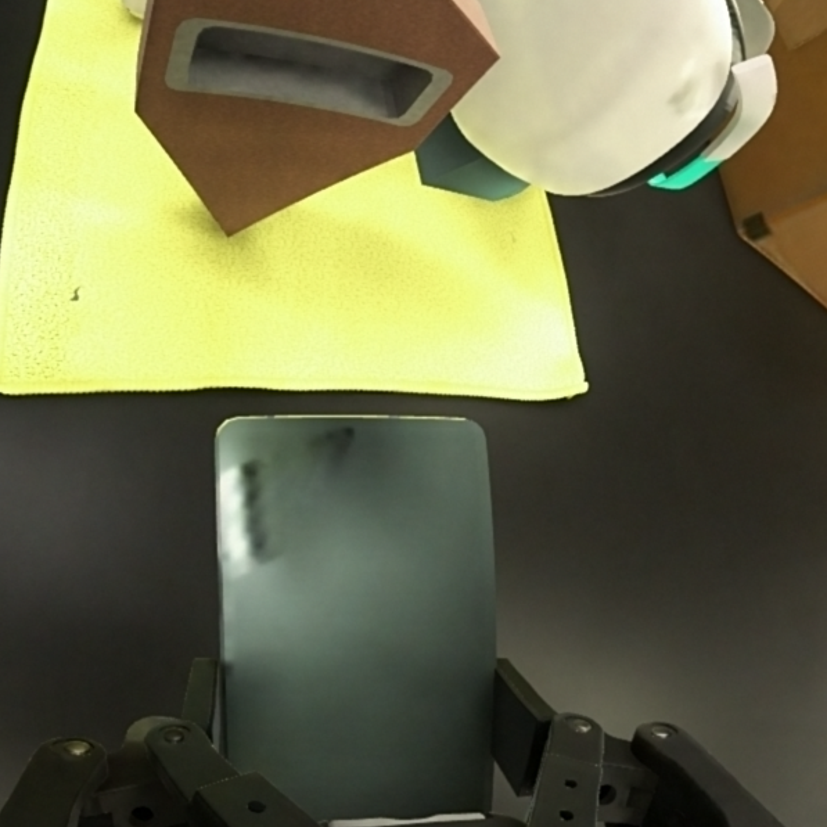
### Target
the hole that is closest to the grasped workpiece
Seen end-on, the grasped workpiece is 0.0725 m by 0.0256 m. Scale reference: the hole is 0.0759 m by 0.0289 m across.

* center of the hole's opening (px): (311, 73)
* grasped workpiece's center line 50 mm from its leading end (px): (357, 608)
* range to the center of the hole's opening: 21.6 cm
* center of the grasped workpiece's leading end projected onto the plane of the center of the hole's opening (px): (314, 97)

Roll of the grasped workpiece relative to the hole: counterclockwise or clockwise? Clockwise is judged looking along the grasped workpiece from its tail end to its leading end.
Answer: counterclockwise

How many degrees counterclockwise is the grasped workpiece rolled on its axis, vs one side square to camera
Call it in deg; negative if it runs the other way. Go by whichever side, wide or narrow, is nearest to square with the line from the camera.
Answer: -11

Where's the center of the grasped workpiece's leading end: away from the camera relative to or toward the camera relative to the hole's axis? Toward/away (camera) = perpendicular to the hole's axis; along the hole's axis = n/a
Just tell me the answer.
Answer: away

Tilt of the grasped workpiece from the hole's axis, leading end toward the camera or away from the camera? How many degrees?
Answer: away, 4 degrees

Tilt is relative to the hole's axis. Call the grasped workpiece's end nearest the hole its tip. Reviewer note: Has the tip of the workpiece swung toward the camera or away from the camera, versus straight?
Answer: The tip has swung 4° away from the camera.
